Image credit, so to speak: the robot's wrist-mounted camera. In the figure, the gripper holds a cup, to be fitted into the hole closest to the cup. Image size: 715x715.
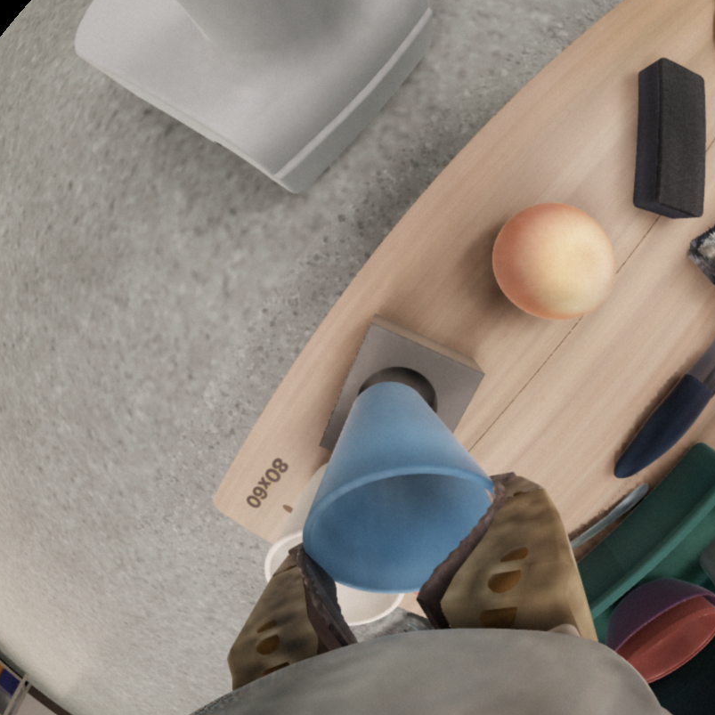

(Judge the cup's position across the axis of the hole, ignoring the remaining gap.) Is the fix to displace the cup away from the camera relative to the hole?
Yes

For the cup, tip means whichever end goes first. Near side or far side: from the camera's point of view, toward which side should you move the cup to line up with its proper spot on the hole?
Far side

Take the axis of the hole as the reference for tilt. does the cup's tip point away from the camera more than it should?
no

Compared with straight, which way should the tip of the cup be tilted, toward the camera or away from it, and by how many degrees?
Away from the camera, 12.7°

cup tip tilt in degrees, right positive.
-5.9

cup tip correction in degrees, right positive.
5.9

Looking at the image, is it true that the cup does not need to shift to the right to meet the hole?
No

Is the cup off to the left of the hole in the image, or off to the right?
It's off to the left.
